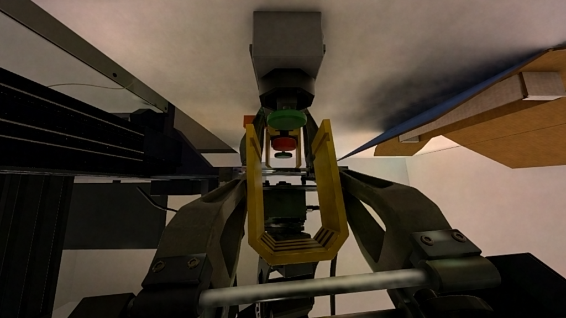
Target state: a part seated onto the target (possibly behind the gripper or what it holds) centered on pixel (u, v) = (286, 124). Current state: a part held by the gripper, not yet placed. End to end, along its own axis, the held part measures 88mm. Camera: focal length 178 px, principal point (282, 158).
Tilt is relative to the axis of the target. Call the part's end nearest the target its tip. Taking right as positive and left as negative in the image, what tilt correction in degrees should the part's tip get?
4°
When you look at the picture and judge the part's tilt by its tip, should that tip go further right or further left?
The tip should go further right.
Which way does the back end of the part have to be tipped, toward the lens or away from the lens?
Away from the lens
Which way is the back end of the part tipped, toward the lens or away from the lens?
Toward the lens
